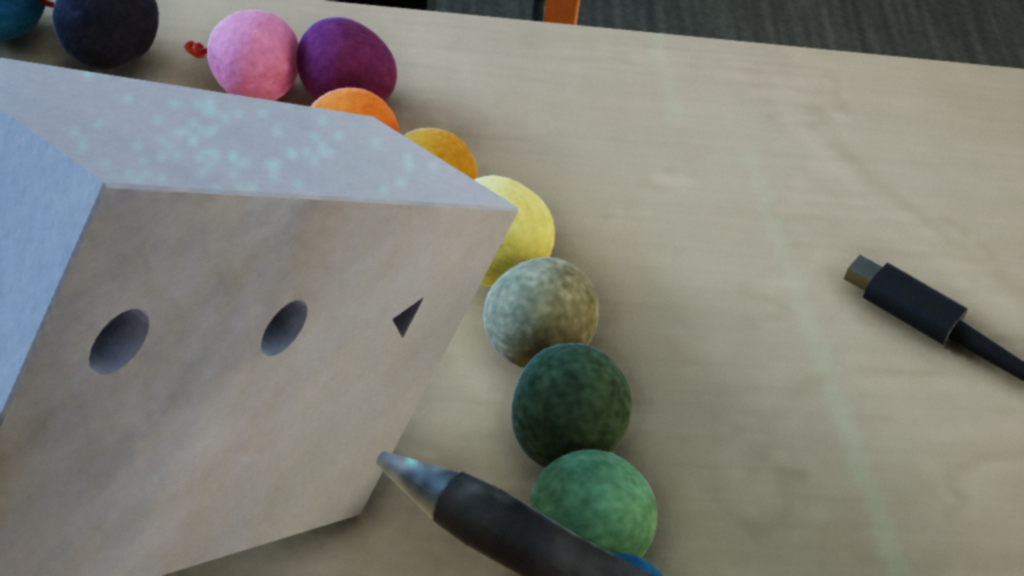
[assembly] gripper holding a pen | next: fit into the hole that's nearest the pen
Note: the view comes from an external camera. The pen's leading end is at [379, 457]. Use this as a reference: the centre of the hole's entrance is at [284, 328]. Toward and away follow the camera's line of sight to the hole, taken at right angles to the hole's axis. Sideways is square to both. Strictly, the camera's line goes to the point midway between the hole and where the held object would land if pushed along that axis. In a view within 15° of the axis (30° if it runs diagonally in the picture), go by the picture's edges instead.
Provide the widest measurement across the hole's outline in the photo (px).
66
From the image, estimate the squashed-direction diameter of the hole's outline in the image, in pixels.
30
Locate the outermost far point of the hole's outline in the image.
[296, 337]
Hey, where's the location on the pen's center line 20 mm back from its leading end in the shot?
[486, 518]
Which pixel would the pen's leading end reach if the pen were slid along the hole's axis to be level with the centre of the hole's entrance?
[244, 357]
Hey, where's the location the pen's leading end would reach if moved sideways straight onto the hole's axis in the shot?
[418, 424]
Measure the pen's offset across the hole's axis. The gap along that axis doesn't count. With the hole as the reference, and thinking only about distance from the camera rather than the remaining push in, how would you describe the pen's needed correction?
Further from the camera
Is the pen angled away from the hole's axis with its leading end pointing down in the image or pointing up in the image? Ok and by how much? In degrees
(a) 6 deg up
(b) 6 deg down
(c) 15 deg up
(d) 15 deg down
b
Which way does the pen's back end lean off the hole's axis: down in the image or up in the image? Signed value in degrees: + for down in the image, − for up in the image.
-6
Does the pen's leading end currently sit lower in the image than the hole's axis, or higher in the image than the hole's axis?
lower
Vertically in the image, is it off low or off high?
Low
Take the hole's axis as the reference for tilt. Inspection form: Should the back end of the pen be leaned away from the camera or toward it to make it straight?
The back end should be leaned 3° toward the camera.
